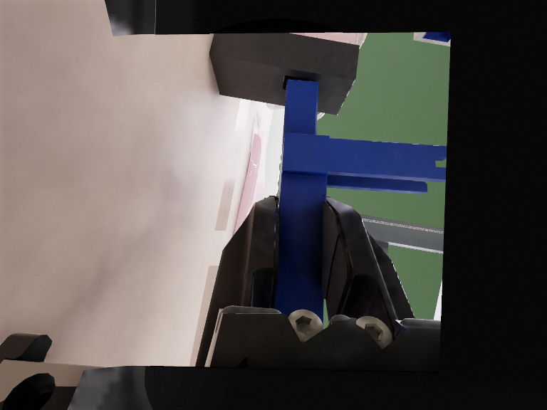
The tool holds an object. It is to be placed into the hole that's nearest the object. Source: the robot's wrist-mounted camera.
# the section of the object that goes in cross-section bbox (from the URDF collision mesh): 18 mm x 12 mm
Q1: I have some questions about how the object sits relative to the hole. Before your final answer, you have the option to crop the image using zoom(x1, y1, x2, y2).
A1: zoom(220, 40, 380, 200)
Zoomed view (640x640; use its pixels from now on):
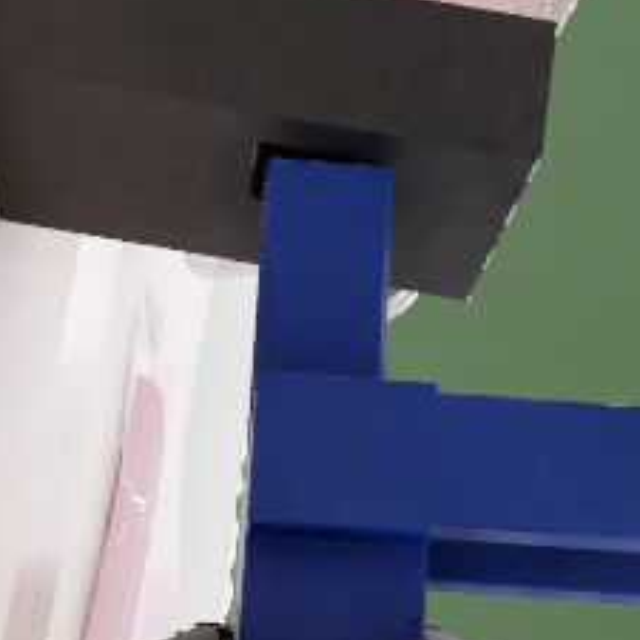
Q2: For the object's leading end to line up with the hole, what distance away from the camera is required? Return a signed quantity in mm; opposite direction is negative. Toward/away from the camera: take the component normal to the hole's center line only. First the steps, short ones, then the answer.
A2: Leading end at [326, 185], hole at [314, 181]
Gap along the axis ≈ 3.5 mm
Pushed straight in, it lands at [329, 164]
Its miss has a component of 18.5 px nearer to the camera
Scale that way ≈ 4.46 px/mm
Offset = 18.5 / 4.46 = 4.1 mm
So: 4.1
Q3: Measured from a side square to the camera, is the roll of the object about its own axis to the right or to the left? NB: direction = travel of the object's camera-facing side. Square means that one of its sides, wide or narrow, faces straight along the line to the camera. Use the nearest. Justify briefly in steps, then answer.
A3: Across its leading end, its midline runs from [264, 181] to [387, 189]
Square to the camera, that would run from [264, 184] to [388, 186]
So it's rolled about 4° to the right
So: Right
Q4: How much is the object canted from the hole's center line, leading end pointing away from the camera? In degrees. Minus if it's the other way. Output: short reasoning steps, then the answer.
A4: Leading end at [326, 185]
50 mm back along its center line: [309, 505]
If it were straight, that would be at [273, 504]
The difference has a component of 2.5 px nearer to the camera
At about 2.65 px/mm, that's 2.5 / 2.65 = 0.9 mm
Its tail end leans asin(0.9 / 50) = 1° that way, so its leading end points further from the camera
So: 1
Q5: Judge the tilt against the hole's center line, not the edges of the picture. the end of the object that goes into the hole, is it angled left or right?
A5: left
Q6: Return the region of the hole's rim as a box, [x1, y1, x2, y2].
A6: [248, 140, 386, 219]
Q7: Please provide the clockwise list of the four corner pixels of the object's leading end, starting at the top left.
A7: [267, 153], [394, 161], [380, 215], [262, 207]
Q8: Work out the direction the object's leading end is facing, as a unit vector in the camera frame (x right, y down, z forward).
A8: [0.07, -0.97, 0.23]
